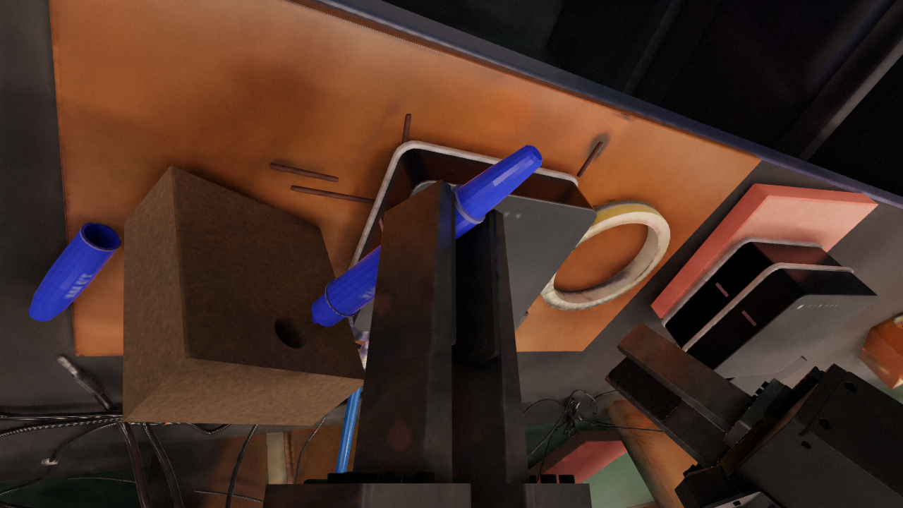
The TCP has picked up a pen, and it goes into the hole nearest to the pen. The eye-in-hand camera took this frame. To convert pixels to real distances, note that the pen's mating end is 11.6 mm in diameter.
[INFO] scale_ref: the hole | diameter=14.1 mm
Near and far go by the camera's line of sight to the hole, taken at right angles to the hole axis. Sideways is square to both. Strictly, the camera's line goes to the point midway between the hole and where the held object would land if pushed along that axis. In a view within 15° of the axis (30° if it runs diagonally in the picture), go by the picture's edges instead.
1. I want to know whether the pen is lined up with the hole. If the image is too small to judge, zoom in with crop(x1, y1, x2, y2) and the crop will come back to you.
crop(270, 230, 410, 370)
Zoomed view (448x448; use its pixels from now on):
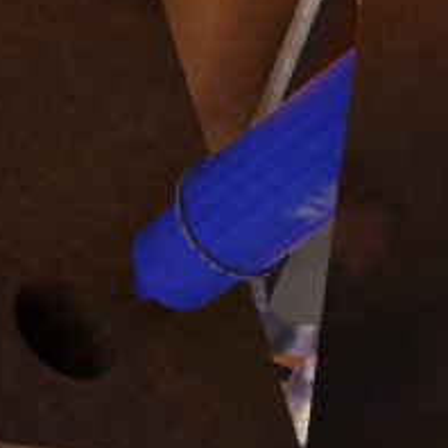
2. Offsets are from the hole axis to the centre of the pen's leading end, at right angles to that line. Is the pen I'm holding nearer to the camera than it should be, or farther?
It's farther than it should be.
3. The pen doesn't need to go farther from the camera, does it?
No, it doesn't.
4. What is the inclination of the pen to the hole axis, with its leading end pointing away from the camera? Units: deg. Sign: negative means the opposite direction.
+15
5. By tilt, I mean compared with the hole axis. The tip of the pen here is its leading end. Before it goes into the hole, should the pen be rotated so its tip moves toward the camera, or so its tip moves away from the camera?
It should be rotated so its tip moves toward the camera.
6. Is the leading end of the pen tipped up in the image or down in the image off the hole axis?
up
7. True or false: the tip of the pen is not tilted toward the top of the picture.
False
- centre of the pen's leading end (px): x=140, y=291
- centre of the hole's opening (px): x=67, y=328
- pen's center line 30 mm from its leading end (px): x=285, y=183
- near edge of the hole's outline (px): x=35, y=355
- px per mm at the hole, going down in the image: 8.6
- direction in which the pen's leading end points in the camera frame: [-0.69, 0.47, 0.55]
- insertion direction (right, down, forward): [-0.72, 0.61, 0.32]
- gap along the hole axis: 4.8 mm
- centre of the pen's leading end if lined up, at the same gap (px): x=92, y=304
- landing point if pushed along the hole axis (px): x=115, y=313
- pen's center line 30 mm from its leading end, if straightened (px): x=306, y=143
